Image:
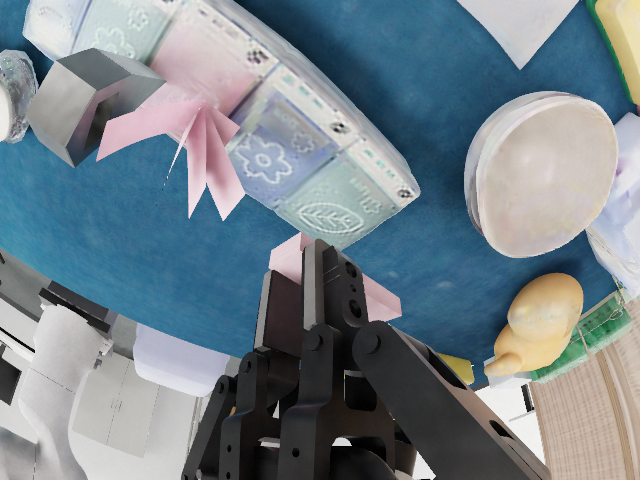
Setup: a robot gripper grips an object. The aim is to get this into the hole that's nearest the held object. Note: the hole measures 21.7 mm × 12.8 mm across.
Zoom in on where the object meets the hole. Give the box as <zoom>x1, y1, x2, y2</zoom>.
<zoom>10, 40, 370, 400</zoom>
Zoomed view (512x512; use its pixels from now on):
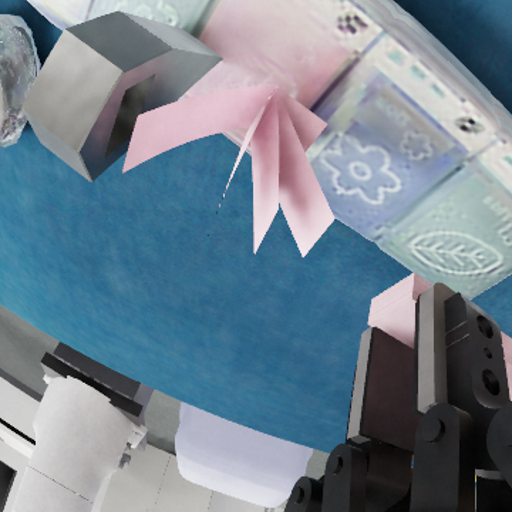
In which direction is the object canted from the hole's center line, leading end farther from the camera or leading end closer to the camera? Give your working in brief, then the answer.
If it were straight, the object would be seen about 113° from end-on
It's seen about 118° from end-on
Its rear end leans 118 - 113 = 5° farther from the camera, so its leading end points closer to the camera
Answer: Closer
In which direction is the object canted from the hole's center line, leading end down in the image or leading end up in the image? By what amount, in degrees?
Down, 1°
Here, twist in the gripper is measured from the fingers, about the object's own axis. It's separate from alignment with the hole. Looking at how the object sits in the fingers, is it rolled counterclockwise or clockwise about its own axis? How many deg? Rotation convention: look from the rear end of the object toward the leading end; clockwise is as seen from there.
Counterclockwise, 5°
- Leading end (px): (390, 299)
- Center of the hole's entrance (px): (128, 115)
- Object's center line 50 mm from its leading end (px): (497, 363)
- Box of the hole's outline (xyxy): [104, 73, 156, 158]
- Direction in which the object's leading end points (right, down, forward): [-0.69, -0.48, -0.55]
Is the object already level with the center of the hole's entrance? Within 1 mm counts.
No
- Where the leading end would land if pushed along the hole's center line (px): (125, 117)
